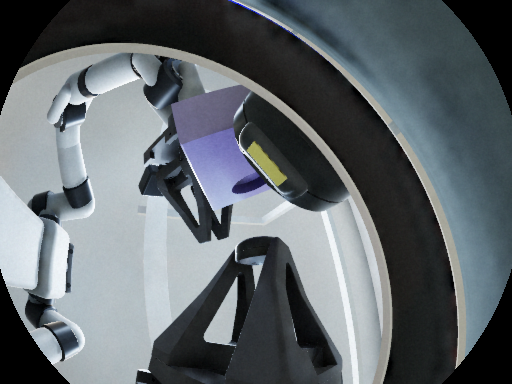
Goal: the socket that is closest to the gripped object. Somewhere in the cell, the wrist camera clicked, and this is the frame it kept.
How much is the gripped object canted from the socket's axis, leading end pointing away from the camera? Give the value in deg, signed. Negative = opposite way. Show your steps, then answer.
If it were straight, the gripped object would be seen about 88° from end-on
It's seen about 73° from end-on
Its rear end leans 88 - 73 = 15° toward the camera, so its leading end points away from the camera
So: 15

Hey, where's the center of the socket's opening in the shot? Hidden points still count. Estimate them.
[253, 182]

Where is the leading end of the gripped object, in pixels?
[258, 241]

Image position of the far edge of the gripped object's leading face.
[260, 246]

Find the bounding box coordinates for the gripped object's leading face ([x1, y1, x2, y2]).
[237, 233, 278, 246]

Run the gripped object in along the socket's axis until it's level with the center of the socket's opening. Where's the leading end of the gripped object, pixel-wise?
[236, 189]
